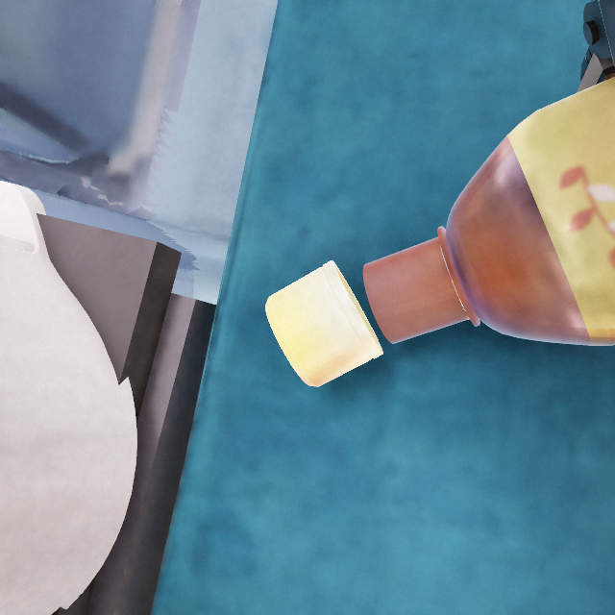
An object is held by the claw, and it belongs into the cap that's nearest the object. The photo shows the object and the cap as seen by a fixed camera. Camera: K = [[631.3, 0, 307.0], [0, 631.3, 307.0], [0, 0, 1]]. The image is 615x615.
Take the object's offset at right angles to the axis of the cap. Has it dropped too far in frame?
Yes
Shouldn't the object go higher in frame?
Yes
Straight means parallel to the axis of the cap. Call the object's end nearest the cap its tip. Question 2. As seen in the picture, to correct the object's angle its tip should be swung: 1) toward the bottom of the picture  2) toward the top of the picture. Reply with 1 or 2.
1
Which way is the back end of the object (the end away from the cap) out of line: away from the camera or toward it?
Toward it
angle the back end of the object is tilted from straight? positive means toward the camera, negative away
+12°
